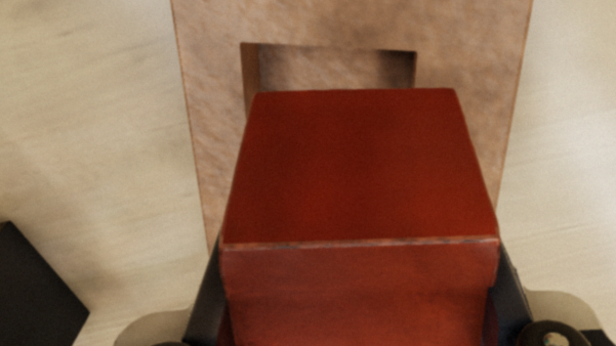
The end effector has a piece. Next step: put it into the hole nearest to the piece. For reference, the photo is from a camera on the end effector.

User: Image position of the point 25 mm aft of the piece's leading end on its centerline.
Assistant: [357, 235]

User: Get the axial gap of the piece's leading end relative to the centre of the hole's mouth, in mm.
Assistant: 24.6

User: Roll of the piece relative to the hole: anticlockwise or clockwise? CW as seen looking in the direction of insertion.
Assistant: Anticlockwise

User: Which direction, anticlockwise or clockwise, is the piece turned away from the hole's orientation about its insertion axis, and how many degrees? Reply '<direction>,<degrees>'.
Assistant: anticlockwise,2

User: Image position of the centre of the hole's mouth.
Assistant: [328, 119]

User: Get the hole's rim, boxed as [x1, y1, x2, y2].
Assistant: [238, 41, 417, 188]

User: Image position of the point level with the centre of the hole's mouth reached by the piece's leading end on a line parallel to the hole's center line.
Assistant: [362, 115]

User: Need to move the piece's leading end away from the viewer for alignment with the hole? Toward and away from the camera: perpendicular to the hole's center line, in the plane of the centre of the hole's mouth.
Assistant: Yes

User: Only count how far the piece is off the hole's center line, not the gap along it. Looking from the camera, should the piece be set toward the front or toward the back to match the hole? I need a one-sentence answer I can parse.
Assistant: It should be set toward the back.

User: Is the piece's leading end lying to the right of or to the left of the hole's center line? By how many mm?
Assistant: 10.2 mm right

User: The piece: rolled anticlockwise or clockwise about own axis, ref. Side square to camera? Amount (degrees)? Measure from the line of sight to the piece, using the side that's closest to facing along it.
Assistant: 0 degrees

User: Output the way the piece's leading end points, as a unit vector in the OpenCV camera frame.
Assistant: [-0.06, -0.50, 0.87]

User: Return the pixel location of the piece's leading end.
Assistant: [356, 165]

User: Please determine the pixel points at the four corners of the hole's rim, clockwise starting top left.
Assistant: [238, 41], [417, 51], [407, 188], [251, 179]
